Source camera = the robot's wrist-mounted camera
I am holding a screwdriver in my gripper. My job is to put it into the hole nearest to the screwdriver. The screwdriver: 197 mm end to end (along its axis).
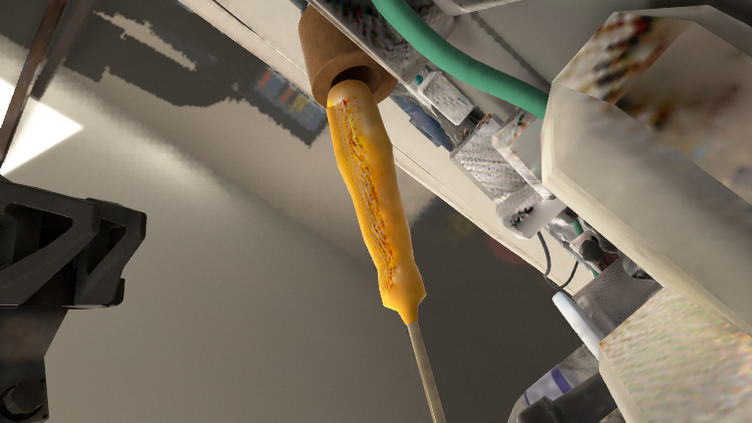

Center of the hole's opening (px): [356, 84]
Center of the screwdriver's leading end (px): [347, 90]
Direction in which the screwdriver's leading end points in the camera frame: [-0.23, -0.87, 0.43]
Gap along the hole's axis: 1.6 mm
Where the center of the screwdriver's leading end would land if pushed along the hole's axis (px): [346, 86]
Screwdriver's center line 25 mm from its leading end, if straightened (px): [360, 139]
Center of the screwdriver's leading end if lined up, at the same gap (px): [357, 87]
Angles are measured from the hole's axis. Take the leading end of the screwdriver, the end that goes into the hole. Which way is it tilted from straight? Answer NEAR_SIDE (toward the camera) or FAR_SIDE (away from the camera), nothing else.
FAR_SIDE
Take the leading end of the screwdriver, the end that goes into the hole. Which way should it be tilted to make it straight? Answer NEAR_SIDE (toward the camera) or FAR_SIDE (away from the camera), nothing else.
NEAR_SIDE
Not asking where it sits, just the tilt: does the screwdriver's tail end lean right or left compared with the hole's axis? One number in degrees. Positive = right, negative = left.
0
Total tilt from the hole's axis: 4°
